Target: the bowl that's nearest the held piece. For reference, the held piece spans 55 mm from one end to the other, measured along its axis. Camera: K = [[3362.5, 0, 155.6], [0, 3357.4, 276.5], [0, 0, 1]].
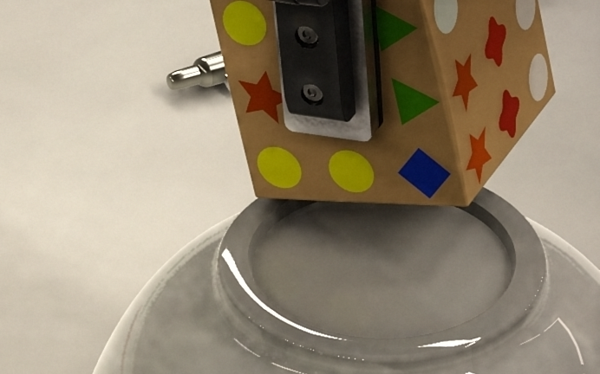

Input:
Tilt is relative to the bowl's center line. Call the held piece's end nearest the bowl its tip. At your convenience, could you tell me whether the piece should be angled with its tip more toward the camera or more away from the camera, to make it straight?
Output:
Away
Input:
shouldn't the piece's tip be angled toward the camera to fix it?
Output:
no
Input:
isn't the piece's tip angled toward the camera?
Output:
yes
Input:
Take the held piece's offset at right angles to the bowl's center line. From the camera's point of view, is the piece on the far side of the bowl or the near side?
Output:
The far side
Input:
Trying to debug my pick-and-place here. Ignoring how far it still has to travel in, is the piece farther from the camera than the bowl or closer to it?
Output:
Farther
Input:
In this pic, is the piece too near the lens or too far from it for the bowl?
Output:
Too far
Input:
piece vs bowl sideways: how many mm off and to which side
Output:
6 mm, right
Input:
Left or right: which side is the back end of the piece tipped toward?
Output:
Left
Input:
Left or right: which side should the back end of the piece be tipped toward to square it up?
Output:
Right
